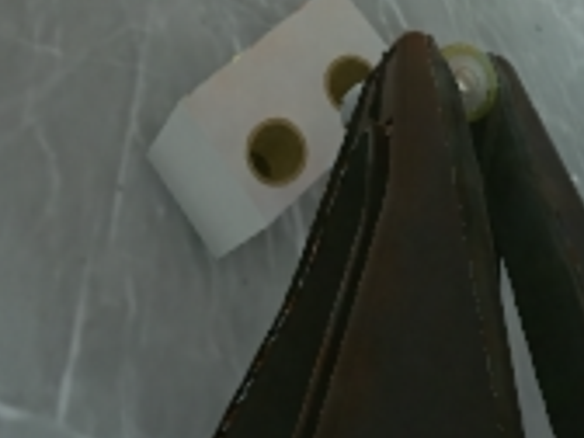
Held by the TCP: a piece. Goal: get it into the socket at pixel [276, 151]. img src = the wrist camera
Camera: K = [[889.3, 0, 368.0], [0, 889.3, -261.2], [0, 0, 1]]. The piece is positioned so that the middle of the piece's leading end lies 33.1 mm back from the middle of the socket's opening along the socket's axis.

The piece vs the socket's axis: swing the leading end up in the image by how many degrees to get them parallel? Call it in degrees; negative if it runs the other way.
-8.1
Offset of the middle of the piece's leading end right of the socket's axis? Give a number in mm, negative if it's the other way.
8
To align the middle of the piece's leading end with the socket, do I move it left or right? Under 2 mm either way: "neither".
Left
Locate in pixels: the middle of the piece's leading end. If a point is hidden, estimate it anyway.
(367, 114)
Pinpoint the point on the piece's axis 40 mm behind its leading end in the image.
(455, 84)
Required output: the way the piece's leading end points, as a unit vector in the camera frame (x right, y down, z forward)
[-0.31, 0.46, 0.83]
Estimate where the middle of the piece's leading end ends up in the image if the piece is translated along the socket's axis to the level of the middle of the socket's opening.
(314, 155)
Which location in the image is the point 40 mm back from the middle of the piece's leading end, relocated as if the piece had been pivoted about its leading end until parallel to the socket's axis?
(457, 43)
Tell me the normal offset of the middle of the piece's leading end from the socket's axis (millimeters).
8 mm
